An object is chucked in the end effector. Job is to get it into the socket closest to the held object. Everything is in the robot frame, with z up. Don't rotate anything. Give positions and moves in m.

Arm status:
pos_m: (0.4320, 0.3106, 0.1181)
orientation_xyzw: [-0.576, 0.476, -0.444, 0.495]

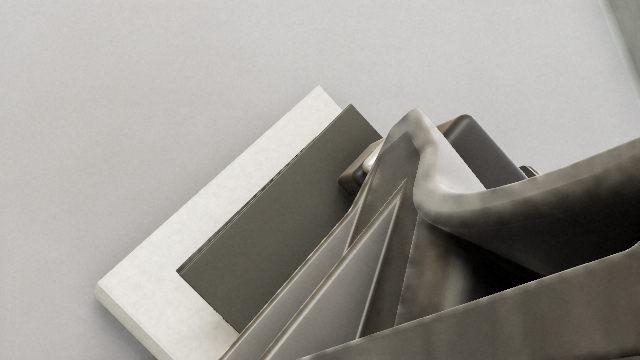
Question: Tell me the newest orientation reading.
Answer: [-0.576, 0.476, -0.444, 0.495]
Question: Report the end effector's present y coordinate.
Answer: 0.3106 m
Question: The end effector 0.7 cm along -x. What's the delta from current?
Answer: (-0.0070, 0.0000, 0.0000)
